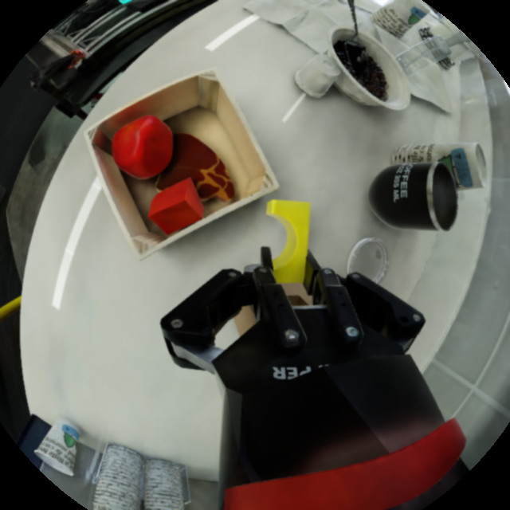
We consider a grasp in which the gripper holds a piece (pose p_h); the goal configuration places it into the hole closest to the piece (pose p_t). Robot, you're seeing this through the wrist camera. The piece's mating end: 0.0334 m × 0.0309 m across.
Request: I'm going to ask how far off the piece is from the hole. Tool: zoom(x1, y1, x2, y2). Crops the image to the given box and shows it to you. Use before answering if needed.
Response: zoom(200, 210, 350, 360)
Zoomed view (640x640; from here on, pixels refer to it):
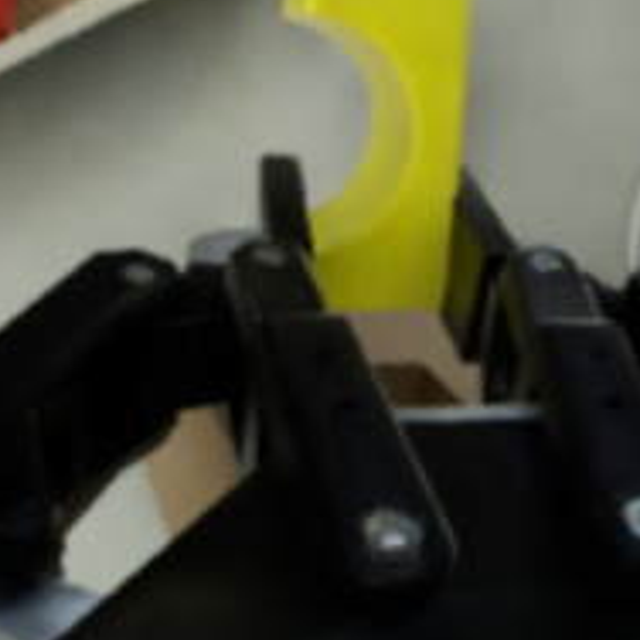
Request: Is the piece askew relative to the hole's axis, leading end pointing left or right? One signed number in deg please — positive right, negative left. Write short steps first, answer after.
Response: Leading end at (357, 288)
50 mm back along its center line: (376, 27)
If it were straight, that would be at (381, 27)
The difference has a component of 6.0 px left
At about 5.35 px/mm, that's 6.0 / 5.35 = 1.1 mm
Its rear end leans asin(1.1 / 50) = 1° that way, so its leading end points right
Final answer: 1
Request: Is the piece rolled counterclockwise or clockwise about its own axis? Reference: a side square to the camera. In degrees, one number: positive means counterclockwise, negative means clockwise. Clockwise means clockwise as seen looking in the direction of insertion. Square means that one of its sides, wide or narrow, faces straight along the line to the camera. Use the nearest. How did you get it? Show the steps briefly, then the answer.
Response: Across its leading end, its midline runs from (279, 286) to (433, 290)
Square to the camera, that would run from (279, 281) to (436, 294)
So it's rolled about 12° counterclockwise
Final answer: 12
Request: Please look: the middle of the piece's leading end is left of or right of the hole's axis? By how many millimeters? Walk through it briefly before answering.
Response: Leading end at (357, 288), hole at (386, 394)
Gap along the axis ≈ 22.3 mm
Pushed straight in, it lands at (345, 394)
Its miss has a component of 41.0 px left
Scale that way ≈ 4.95 px/mm
Offset = 41.0 / 4.95 = 8.3 mm
Final answer: left, 8.3 mm
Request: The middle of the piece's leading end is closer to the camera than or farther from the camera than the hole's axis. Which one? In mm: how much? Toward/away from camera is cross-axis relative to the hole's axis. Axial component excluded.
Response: closer, 2.3 mm
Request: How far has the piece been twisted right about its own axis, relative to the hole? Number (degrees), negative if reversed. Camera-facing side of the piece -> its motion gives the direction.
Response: -11
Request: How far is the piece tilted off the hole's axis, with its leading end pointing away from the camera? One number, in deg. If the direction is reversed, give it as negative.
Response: -1
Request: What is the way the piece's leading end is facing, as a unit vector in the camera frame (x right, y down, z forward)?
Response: [-0.05, 0.99, 0.15]
